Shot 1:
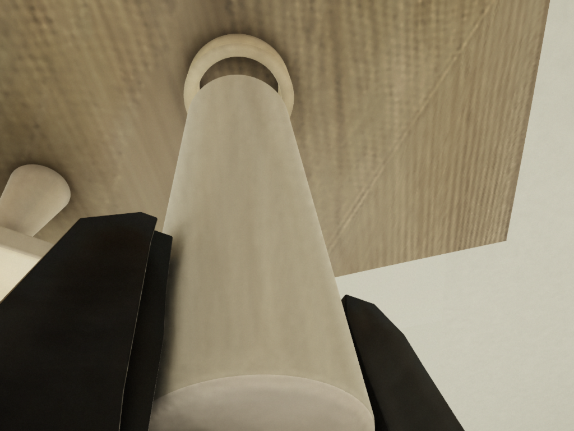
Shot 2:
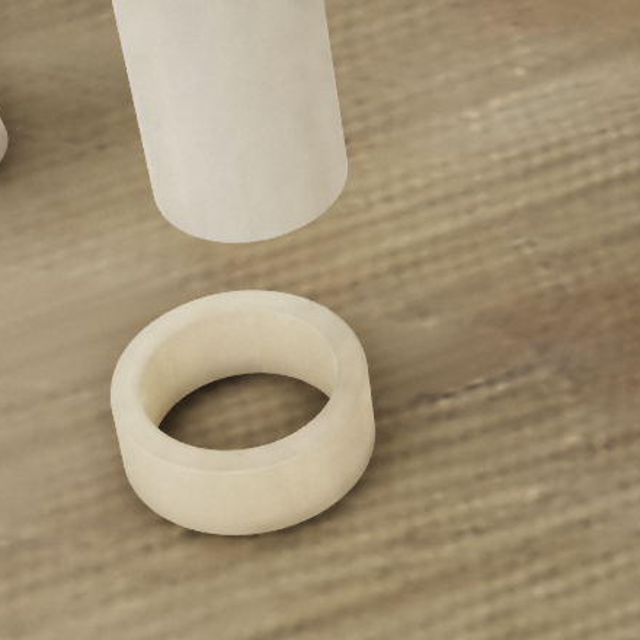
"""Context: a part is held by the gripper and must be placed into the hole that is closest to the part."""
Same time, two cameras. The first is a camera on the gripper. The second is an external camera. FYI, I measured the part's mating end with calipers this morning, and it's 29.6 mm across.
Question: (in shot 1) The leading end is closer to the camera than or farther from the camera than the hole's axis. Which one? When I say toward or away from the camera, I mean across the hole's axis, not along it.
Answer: closer
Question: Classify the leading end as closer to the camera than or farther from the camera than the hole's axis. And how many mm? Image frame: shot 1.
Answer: closer, 7 mm
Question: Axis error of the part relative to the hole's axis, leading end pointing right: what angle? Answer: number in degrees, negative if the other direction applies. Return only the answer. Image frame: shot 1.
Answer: 1
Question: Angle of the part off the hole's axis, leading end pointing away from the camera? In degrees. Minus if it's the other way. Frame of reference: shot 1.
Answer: -1
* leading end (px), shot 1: (238, 125)
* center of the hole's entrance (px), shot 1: (239, 101)
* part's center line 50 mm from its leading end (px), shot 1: (237, 232)
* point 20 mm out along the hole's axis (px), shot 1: (240, 122)
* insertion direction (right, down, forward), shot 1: [-0.10, -0.57, 0.81]
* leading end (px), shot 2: (250, 178)
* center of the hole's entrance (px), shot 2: (237, 374)
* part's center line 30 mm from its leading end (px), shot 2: (221, 17)
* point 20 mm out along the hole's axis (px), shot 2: (221, 282)
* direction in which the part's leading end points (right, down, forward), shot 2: [0.15, 0.70, 0.69]
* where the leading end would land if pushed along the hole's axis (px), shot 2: (279, 365)
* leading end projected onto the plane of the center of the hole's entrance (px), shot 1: (238, 82)
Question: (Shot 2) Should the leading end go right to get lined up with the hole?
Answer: no
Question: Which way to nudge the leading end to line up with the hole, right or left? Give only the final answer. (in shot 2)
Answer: left
